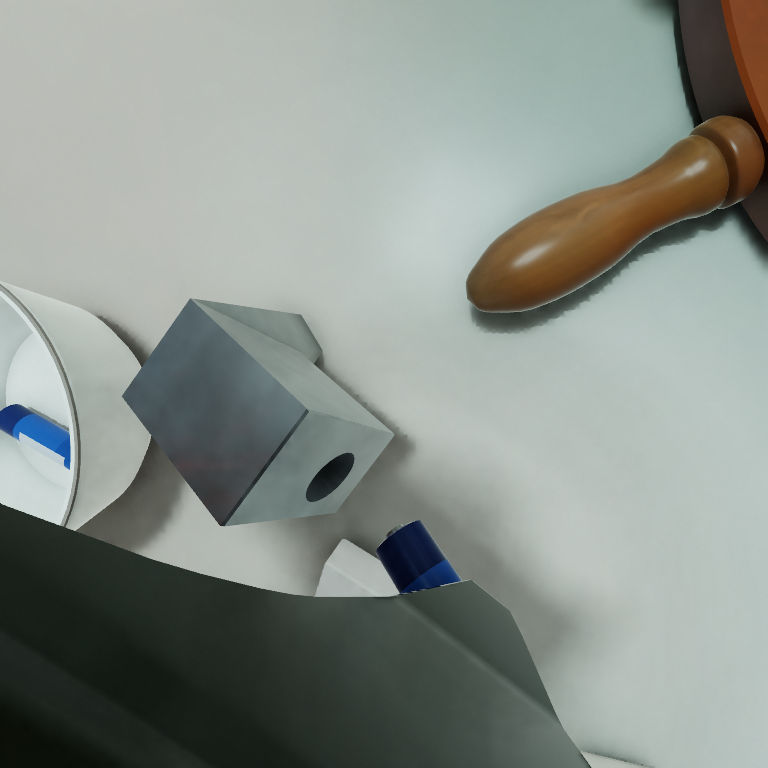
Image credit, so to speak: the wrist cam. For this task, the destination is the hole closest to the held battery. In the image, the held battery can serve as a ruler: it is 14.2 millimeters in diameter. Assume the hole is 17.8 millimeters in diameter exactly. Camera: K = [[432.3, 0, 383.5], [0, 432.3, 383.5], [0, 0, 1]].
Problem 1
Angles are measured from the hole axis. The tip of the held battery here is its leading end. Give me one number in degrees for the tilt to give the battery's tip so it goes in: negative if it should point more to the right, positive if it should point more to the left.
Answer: +12°

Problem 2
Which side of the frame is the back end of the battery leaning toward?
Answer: Left

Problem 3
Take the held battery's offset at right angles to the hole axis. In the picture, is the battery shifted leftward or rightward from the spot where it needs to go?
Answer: It's shifted rightward.
